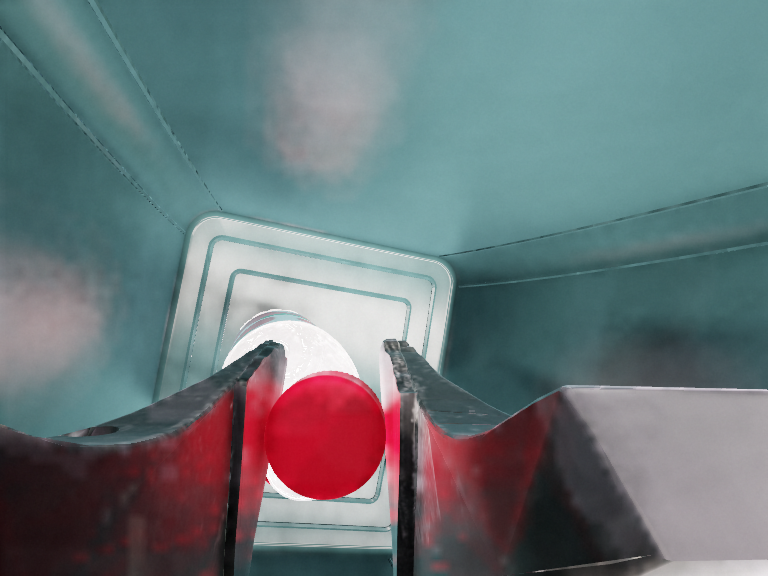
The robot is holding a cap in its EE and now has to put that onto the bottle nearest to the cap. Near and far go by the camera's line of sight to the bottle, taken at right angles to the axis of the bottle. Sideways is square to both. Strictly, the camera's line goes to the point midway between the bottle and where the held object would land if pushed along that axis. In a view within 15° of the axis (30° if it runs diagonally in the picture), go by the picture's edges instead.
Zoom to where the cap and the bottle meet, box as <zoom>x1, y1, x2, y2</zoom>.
<zoom>190, 330, 430, 570</zoom>
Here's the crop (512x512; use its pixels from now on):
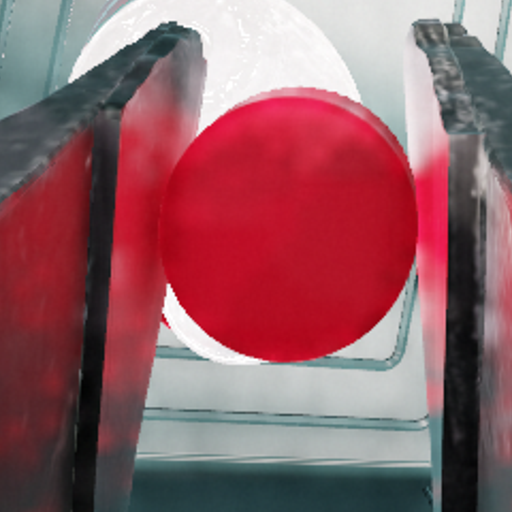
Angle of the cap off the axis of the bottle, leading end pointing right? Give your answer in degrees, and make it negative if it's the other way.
11
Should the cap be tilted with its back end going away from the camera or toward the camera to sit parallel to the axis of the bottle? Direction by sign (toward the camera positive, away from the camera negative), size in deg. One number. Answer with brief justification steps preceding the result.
Leading end at (297, 207)
10 mm back along its center line: (290, 224)
If it were straight, that would be at (310, 231)
The difference has a component of 14.0 px toward the camera
At about 7.98 px/mm, that's 14.0 / 7.98 = 1.8 mm
Its back end leans asin(1.8 / 10) = 10° that way, so its leading end points away from the camera
Answer: -10
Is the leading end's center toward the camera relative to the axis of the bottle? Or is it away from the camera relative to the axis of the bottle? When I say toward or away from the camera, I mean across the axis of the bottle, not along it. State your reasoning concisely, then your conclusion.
Leading end at (297, 207), bottle at (252, 275)
Gap along the axis ≈ 5.7 mm
Pushed straight on, it lands at (291, 195)
Its miss has a component of 56.6 px toward the camera
Scale that way ≈ 7.12 px/mm
Offset = 56.6 / 7.12 = 7.9 mm
Answer: Toward
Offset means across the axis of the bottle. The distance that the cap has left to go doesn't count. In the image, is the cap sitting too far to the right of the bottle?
Yes
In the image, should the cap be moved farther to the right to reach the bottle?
No
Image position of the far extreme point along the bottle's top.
(284, 357)
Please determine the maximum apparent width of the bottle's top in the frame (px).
192 px
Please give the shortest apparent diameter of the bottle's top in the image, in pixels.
173 px
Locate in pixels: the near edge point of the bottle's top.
(219, 191)
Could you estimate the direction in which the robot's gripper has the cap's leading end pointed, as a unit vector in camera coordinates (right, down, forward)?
[-0.02, 0.09, 1.00]
